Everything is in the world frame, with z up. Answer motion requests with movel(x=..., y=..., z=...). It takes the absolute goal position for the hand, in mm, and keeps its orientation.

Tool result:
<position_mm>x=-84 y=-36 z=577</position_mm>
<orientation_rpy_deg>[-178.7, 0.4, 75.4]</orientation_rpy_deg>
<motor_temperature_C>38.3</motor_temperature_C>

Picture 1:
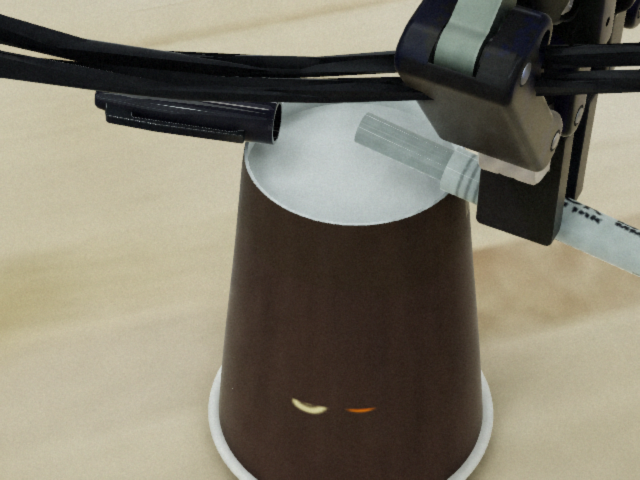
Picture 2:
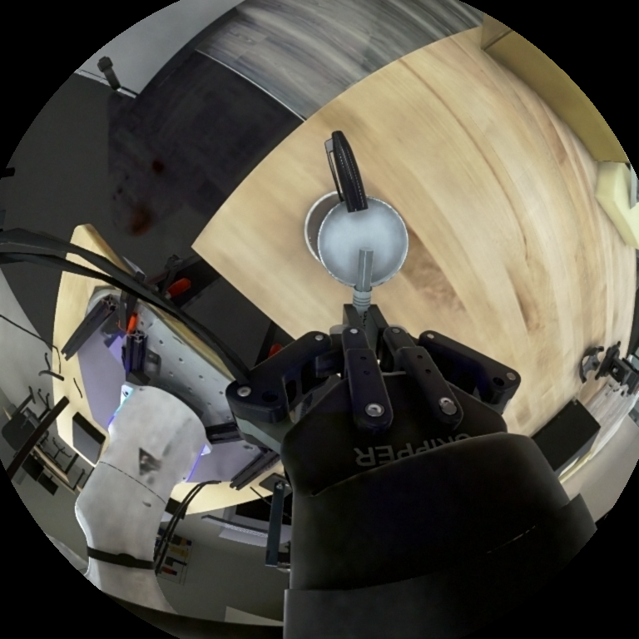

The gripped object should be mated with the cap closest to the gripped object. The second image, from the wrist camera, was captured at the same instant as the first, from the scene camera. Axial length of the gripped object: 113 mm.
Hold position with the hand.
movel(x=-84, y=-36, z=577)

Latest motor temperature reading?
38.3 C
